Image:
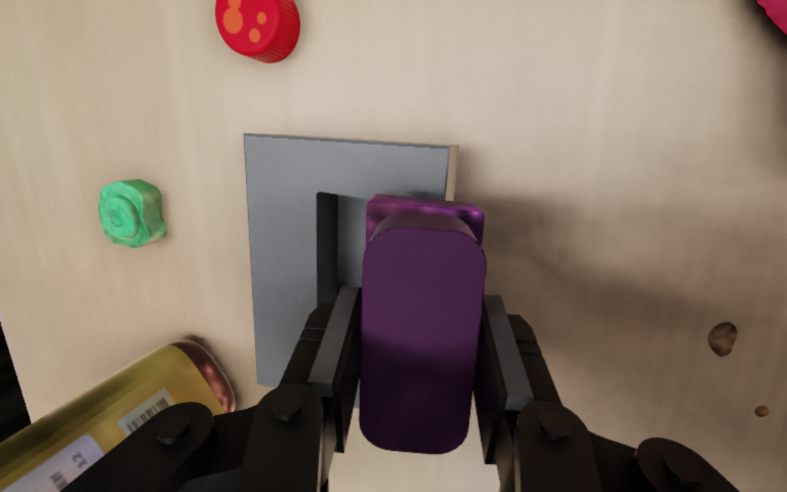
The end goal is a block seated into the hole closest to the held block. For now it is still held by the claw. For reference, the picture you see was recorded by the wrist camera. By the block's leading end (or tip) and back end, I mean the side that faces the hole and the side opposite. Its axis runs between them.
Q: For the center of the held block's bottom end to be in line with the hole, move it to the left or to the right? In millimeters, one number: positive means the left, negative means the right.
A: 28.3
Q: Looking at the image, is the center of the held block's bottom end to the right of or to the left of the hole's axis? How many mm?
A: 28.3 mm right
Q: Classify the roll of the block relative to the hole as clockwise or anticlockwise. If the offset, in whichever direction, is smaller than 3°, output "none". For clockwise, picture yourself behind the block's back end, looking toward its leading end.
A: none
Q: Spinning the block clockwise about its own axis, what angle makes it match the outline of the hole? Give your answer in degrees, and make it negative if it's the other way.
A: 1
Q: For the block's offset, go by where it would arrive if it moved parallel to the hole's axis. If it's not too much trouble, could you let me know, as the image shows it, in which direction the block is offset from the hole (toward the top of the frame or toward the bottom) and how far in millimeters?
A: Toward the top of the frame, 3.3 mm
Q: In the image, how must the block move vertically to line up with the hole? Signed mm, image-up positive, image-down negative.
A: -3.3 mm
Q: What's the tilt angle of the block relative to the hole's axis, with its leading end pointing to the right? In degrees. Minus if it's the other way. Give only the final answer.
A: -11
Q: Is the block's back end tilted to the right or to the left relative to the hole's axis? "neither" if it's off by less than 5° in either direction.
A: right
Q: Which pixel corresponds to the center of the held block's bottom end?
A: (418, 295)
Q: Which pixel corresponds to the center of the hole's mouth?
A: (354, 280)
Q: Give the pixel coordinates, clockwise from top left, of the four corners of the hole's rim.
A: (316, 191), (400, 199), (390, 362), (316, 347)
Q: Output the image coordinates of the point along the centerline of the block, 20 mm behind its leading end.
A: (418, 323)
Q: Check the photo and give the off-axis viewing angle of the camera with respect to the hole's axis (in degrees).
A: 29
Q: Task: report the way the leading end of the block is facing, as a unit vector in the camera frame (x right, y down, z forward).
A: [0.07, -0.26, 0.96]
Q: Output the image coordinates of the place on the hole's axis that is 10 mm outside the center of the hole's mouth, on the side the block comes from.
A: (345, 289)
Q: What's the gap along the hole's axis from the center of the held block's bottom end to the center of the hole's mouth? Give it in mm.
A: 15.6 mm
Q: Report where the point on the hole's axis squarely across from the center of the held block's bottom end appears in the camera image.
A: (338, 295)
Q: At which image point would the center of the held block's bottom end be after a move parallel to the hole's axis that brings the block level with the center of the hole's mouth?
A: (427, 279)
